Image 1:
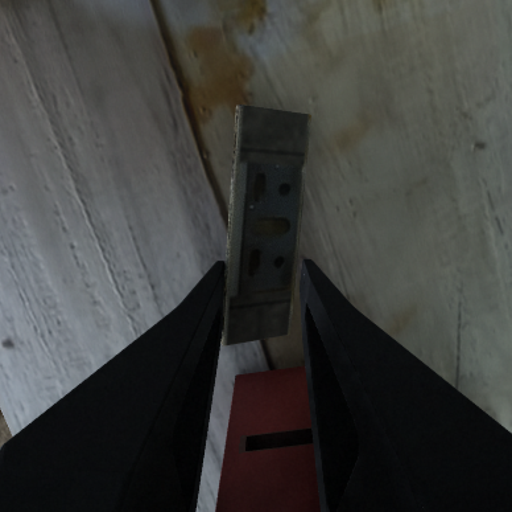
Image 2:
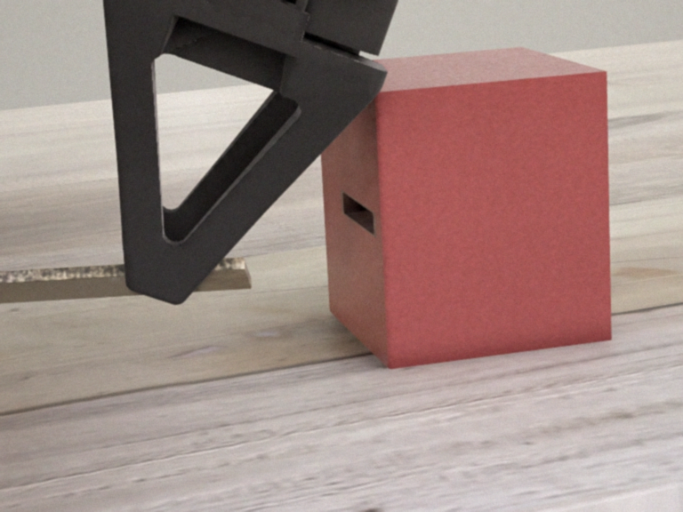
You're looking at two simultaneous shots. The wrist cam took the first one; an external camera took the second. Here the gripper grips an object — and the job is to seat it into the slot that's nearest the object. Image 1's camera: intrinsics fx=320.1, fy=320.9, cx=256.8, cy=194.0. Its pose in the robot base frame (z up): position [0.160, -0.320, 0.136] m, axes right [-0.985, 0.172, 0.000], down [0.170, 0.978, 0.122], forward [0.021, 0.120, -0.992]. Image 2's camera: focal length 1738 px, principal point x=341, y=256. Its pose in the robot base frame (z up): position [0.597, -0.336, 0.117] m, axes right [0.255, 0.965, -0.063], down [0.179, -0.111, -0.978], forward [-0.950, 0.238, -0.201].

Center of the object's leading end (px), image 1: x=256, y=338
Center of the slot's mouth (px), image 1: x=288, y=438
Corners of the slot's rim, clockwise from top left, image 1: x=246, y=436, x=329, y=426, x=332, y=440, x=245, y=451
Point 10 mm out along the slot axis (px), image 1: x=283, y=412
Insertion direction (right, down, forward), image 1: [0.17, 0.98, 0.12]
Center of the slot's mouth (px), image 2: x=357, y=213
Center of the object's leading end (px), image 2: x=248, y=273
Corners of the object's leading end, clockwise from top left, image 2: x=244, y=256, x=251, y=277, x=251, y=289, x=244, y=269
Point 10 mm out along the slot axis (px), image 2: x=320, y=217
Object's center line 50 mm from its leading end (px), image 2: x=51, y=284
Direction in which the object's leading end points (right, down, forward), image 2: [1.00, -0.06, 0.00]
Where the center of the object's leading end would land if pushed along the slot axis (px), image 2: x=366, y=259
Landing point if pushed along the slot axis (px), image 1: x=270, y=414
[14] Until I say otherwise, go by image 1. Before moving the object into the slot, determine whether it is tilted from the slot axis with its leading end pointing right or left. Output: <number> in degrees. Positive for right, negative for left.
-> -14
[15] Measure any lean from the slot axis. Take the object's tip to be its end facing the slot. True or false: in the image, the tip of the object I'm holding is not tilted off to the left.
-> False
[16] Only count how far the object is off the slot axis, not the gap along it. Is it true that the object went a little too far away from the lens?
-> Yes
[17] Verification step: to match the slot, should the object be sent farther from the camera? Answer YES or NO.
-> NO
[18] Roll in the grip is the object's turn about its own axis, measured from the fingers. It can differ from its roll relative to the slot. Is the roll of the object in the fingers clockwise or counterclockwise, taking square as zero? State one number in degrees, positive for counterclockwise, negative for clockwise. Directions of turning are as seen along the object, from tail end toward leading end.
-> +24
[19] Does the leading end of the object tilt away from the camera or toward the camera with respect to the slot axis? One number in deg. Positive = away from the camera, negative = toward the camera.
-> +2
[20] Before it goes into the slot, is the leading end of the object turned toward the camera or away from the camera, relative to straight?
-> away
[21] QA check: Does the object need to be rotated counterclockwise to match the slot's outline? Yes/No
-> No
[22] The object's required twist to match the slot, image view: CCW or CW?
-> CW
